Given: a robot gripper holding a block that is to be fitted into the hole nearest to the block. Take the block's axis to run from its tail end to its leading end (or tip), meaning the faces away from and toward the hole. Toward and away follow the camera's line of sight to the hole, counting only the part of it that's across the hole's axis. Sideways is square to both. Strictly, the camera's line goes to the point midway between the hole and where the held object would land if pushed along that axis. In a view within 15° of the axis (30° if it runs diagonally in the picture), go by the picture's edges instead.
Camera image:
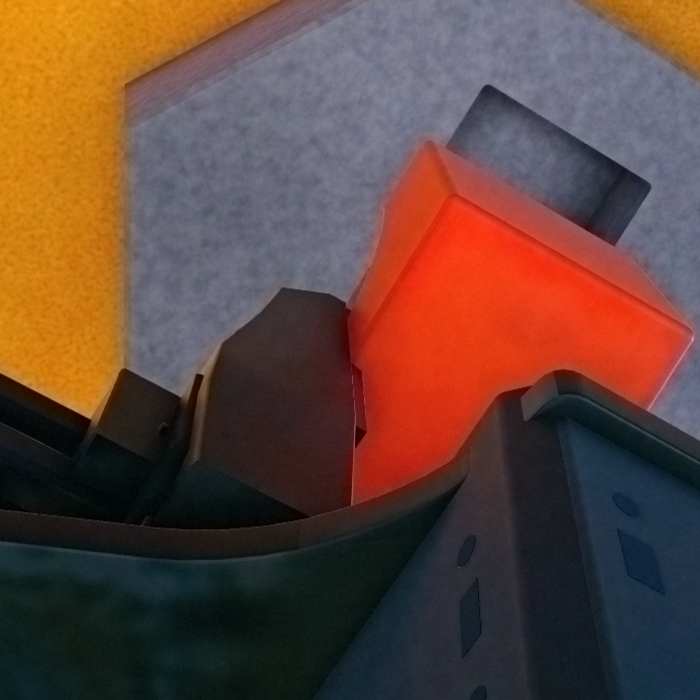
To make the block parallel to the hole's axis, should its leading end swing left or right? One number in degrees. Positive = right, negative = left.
-4.4

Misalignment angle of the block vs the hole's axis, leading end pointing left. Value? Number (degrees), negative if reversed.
-4.4

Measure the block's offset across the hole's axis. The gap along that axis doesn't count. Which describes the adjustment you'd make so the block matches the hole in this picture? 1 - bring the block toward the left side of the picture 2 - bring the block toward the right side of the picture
2

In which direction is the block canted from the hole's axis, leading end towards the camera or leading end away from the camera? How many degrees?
Away, 5.0 degrees

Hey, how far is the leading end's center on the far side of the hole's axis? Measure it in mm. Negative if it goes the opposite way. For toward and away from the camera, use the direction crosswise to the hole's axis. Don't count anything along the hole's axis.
-7

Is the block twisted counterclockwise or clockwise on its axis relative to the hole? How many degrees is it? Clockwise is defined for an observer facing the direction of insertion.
Counterclockwise, 1.0 degrees

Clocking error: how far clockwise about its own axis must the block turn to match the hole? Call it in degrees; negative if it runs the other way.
1.0

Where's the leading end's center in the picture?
(403, 404)

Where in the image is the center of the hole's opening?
(460, 309)

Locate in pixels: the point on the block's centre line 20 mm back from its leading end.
(416, 472)

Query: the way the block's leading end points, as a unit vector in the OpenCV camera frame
[-0.14, -0.18, 0.97]

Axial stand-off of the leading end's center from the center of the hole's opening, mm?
32 mm

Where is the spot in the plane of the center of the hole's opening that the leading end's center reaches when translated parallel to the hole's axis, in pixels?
(362, 313)

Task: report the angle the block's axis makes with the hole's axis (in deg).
6.7 degrees
